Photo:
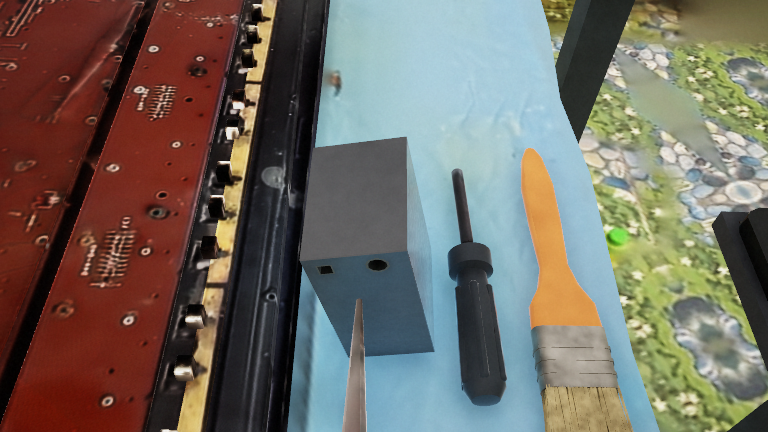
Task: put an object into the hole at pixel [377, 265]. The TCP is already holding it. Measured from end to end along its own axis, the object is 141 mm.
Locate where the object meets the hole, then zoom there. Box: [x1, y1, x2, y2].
[250, 230, 420, 400]
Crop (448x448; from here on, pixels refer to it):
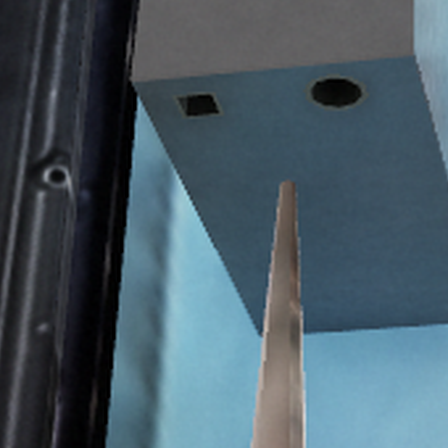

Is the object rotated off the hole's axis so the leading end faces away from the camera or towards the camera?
Away

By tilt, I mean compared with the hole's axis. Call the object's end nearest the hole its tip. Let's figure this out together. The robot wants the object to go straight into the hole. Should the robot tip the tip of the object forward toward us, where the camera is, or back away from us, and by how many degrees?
Forward toward us, 12 degrees.

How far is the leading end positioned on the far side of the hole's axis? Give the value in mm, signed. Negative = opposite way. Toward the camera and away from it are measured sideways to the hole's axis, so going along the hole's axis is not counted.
3.5

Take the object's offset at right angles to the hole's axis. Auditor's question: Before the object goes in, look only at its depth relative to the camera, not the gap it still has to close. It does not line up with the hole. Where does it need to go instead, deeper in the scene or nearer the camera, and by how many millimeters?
Nearer the camera, 3.5 mm
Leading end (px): (288, 185)
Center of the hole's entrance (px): (336, 92)
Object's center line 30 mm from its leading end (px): (281, 372)
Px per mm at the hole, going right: 7.4
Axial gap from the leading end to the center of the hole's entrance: 12.5 mm
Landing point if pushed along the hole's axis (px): (292, 105)
